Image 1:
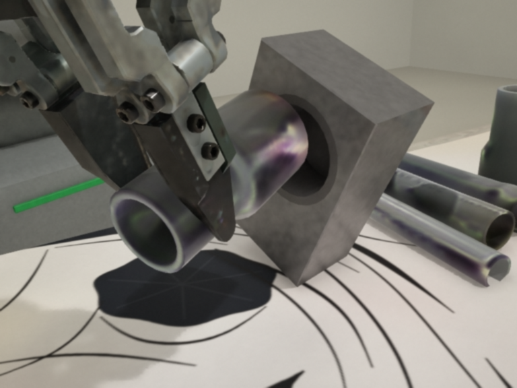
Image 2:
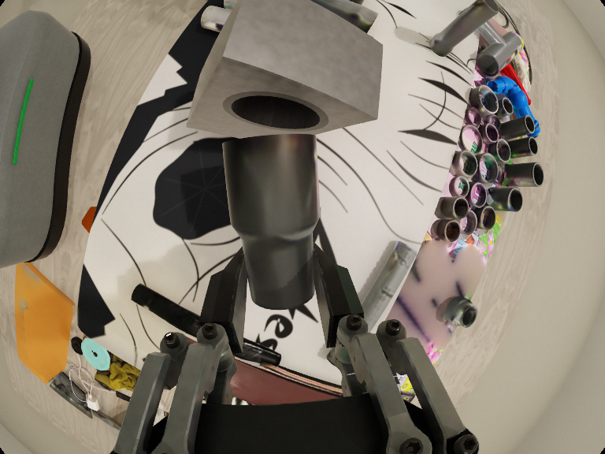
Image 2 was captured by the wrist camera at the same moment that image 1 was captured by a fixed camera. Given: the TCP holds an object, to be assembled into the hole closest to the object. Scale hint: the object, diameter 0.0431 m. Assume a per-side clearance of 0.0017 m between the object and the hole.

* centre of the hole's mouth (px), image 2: (275, 114)
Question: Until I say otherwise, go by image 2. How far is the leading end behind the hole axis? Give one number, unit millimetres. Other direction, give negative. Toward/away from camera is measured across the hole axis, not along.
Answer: -13
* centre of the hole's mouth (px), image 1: (292, 151)
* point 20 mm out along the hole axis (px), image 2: (268, 150)
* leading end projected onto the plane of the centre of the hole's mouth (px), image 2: (275, 105)
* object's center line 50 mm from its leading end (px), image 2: (277, 242)
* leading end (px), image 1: (265, 134)
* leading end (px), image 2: (269, 139)
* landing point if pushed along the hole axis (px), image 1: (291, 126)
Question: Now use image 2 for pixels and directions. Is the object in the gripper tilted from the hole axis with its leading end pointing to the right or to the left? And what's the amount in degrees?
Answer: left, 14 deg
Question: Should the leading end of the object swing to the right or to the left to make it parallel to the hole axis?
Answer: right
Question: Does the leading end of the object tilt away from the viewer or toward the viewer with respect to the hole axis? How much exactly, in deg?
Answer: toward, 9 deg
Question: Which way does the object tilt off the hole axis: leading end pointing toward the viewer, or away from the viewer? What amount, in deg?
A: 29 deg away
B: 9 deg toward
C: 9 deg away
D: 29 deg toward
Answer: B
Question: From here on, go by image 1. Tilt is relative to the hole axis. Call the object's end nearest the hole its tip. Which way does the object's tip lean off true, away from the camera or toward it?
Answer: Away
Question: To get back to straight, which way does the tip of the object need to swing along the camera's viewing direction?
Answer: Toward the camera
